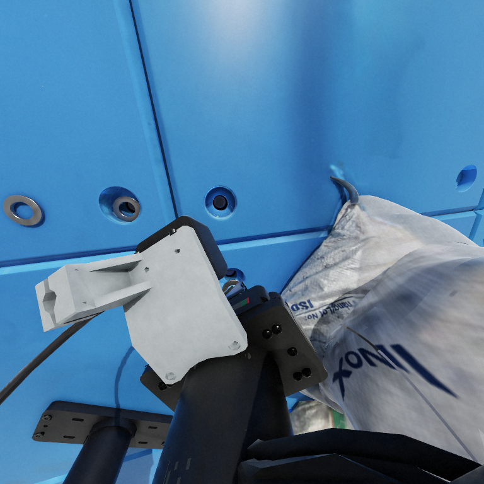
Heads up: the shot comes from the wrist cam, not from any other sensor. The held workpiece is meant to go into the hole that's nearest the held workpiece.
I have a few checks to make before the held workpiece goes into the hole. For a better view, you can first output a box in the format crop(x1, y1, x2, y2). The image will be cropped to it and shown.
crop(190, 230, 290, 330)
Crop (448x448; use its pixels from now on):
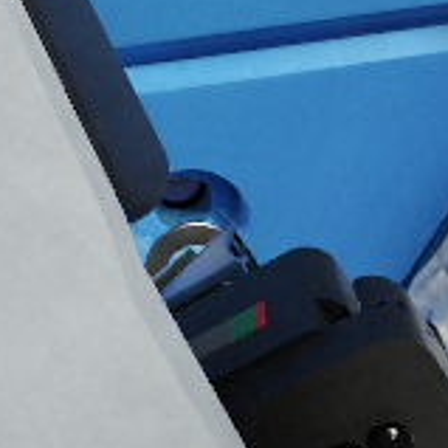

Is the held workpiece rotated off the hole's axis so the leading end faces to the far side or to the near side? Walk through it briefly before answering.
If it were straight, the held workpiece would be seen about 34° from end-on
It's seen about 25° from end-on
Its tail end leans 34 - 25 = 9° to the near side, so its leading end points to the far side
Answer: far side

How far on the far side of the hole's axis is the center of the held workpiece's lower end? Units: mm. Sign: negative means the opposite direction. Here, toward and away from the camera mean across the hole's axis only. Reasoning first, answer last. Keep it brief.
Leading end at x=195, y=270, hole at x=188, y=226
Gap along the axis ≈ 21.7 mm
Pushed straight in, it lands at x=188, y=231
Its miss has a component of 4.6 px to the far side
Scale that way ≈ 2.74 px/mm
Offset = 4.6 / 2.74 = 1.7 mm
Answer: 1.7
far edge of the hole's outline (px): x=198, y=279
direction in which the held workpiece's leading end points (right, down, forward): [-0.09, -0.11, 0.99]
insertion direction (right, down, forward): [-0.17, -0.26, 0.95]
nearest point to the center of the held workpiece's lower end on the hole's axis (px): x=195, y=265
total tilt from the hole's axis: 10 degrees
